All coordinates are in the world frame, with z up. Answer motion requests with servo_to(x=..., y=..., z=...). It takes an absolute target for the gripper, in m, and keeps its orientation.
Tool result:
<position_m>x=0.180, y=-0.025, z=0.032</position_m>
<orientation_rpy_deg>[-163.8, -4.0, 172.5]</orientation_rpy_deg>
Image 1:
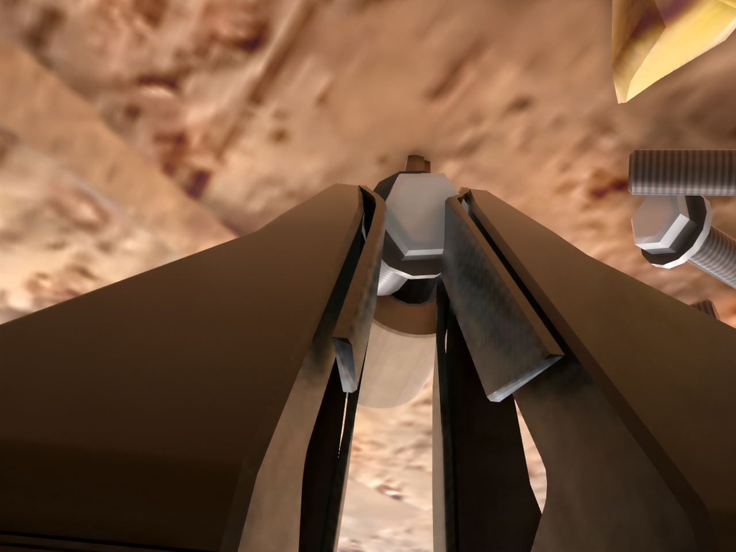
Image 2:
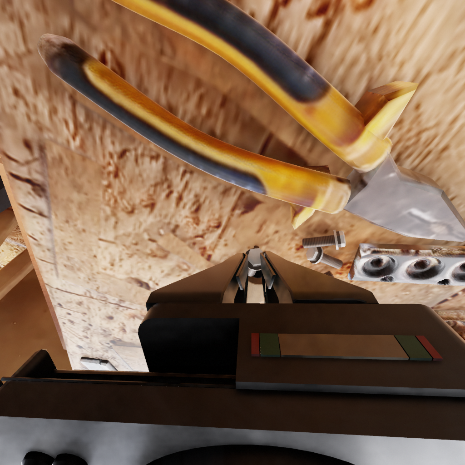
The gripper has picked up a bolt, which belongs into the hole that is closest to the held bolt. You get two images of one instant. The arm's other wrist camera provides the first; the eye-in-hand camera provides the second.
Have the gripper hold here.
servo_to(x=0.180, y=-0.025, z=0.032)
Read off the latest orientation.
[-163.8, -4.0, 172.5]
